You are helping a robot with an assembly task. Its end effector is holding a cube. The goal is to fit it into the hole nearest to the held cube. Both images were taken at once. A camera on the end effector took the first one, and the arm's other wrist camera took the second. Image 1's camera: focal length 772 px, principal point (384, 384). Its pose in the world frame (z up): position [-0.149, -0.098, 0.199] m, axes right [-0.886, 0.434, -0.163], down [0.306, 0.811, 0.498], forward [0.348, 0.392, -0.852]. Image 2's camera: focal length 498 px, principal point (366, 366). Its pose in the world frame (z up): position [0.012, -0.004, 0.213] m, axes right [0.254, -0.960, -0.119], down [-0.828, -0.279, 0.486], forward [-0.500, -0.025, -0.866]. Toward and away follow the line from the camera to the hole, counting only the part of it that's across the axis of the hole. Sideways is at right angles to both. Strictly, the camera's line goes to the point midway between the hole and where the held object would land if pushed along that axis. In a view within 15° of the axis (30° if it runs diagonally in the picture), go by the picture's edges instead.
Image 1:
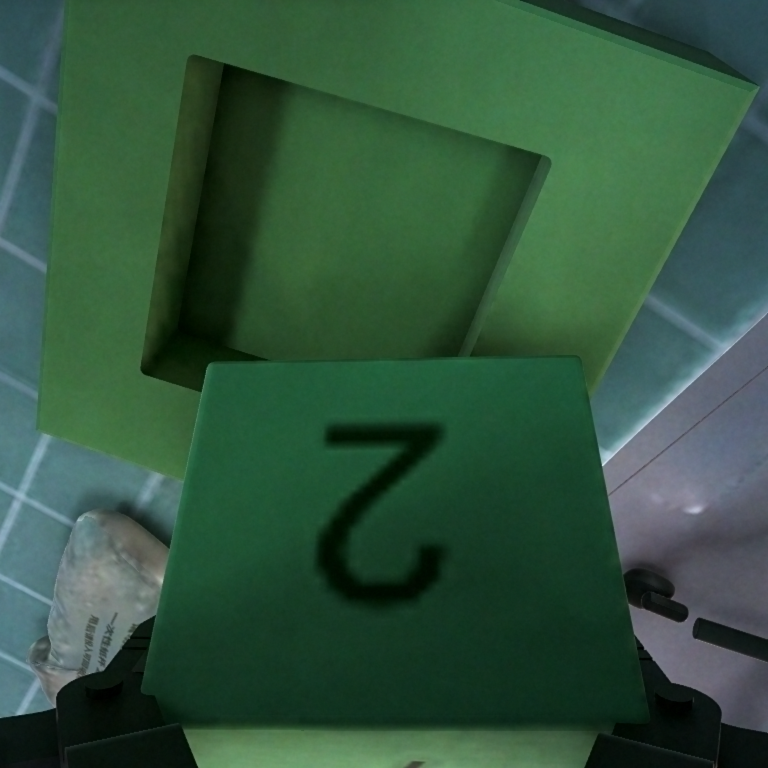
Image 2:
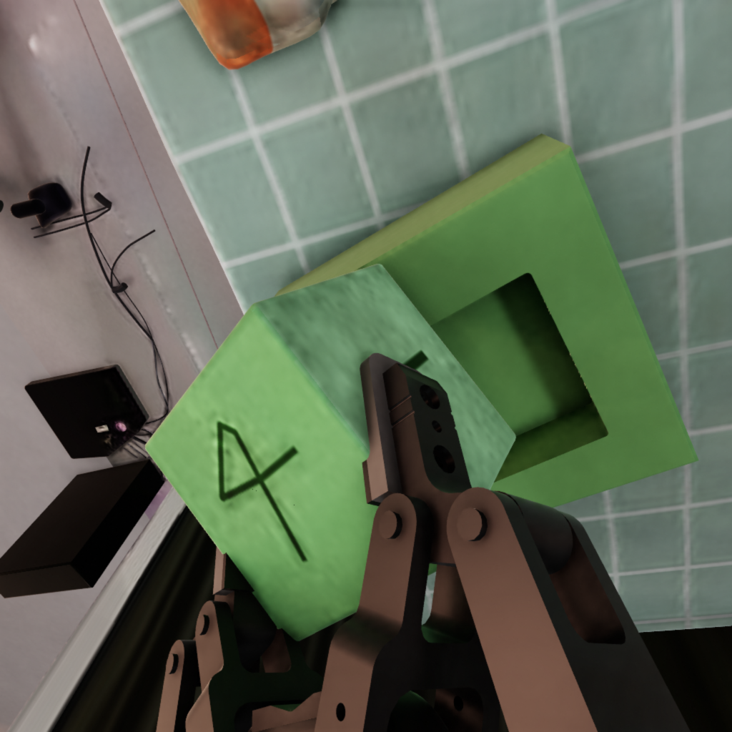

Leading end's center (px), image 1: (389, 462)
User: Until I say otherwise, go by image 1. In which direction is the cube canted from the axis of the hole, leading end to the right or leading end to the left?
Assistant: Left
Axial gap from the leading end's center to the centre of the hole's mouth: 18.3 mm
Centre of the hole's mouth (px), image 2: (482, 402)
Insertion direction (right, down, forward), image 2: [0.12, -0.49, 0.87]
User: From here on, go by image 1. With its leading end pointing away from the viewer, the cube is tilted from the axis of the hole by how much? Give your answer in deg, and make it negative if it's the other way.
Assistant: -17.5
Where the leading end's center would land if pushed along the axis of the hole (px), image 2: (387, 377)
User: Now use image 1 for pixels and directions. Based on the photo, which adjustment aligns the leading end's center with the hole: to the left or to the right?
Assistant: Left
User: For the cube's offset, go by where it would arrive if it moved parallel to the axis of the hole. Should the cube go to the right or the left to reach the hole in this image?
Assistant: The left
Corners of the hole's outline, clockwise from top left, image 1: (191, 32), (553, 160), (422, 470), (139, 372)
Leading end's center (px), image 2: (383, 403)
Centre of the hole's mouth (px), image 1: (321, 279)
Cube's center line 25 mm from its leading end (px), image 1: (387, 570)
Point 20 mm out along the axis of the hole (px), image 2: (487, 433)
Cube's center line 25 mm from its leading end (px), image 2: (348, 433)
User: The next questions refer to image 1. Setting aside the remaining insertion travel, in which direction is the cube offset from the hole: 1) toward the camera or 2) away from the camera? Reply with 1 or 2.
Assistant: 2
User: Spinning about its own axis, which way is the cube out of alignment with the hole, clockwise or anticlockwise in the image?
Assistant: It's out anticlockwise.
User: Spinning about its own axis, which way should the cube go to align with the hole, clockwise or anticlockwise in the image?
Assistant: It should go clockwise.
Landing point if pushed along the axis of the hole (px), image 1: (401, 416)
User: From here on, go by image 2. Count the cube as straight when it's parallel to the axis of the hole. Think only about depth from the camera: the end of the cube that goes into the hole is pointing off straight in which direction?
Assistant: Away from the camera
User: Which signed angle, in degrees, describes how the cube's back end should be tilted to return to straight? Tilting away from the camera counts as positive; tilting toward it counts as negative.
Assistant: +9.6°
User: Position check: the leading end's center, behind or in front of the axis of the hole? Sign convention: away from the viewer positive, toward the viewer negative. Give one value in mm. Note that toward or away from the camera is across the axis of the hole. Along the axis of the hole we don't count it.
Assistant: -11.1
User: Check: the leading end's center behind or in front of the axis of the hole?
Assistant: In front
